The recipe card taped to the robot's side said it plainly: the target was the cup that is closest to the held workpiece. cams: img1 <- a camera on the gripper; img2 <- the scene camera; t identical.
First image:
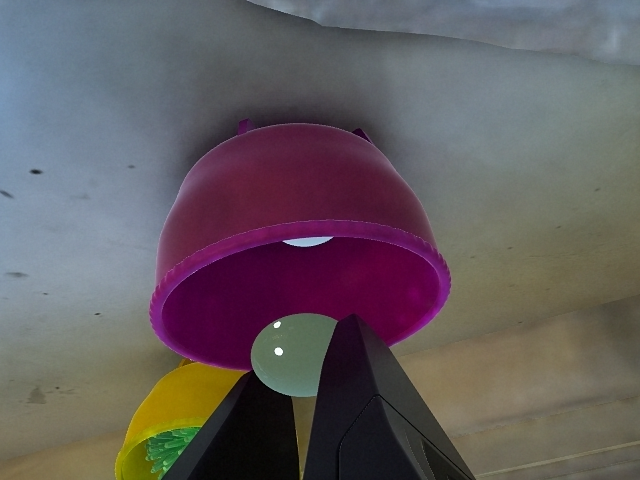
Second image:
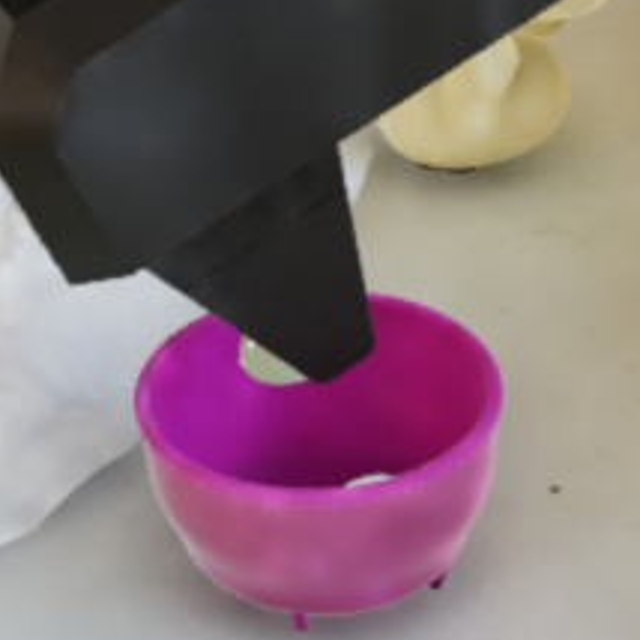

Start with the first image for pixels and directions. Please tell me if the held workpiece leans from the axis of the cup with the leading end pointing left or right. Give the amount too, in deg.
Right, 3.1 degrees

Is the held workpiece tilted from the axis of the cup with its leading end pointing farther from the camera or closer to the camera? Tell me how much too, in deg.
Farther, 19.3 degrees

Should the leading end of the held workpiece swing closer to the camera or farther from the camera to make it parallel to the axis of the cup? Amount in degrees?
Closer, 19.3 degrees

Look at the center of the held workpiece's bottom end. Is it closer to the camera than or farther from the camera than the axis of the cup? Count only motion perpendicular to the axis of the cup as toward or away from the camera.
Closer

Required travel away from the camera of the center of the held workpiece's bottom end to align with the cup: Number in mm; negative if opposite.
+0.7

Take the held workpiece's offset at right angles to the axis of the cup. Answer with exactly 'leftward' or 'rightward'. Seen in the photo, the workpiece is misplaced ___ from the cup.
leftward
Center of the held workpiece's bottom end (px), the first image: [304, 344]
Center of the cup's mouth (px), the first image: [304, 315]
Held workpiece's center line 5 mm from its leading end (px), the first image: [305, 364]
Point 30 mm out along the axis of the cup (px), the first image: [324, 471]
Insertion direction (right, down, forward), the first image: [-0.13, -0.83, 0.54]
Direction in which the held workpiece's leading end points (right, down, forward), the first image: [-0.06, -0.62, 0.79]
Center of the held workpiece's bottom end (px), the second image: [307, 352]
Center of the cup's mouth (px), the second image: [314, 383]
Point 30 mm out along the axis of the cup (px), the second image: [304, 224]
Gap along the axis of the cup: 6.5 mm
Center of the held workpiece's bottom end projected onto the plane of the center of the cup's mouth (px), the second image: [309, 385]
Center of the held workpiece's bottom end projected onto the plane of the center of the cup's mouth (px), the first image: [300, 313]
